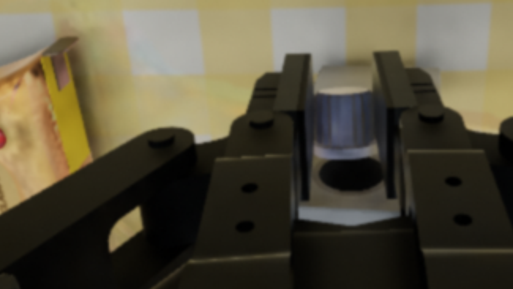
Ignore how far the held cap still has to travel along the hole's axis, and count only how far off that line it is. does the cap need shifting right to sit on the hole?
yes
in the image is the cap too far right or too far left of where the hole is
too far left
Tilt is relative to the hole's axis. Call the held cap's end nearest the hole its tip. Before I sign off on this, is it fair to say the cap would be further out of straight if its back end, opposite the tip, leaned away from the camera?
Yes
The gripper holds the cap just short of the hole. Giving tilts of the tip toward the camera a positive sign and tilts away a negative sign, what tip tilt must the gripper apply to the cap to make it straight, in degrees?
-16.8°
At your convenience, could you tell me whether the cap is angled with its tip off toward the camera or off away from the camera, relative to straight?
Toward
